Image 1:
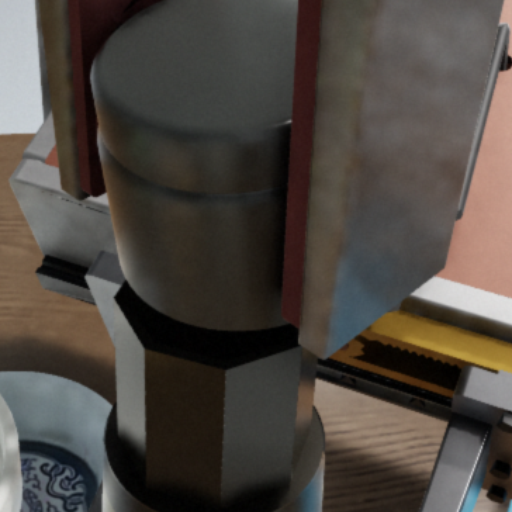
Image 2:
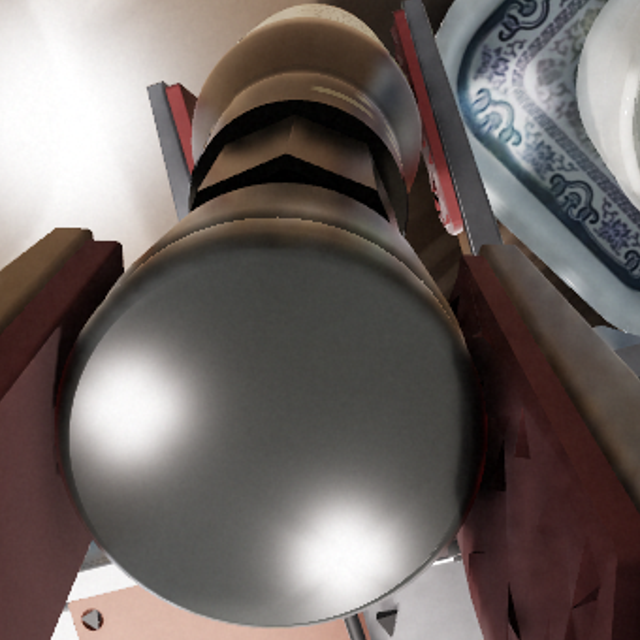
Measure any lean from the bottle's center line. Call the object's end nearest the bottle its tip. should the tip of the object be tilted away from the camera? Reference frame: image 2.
no
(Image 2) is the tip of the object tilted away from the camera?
yes
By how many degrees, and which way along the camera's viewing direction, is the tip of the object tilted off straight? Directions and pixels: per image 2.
8° away from the camera
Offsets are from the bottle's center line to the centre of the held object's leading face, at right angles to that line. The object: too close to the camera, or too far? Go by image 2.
Too far
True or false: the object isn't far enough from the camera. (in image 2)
False
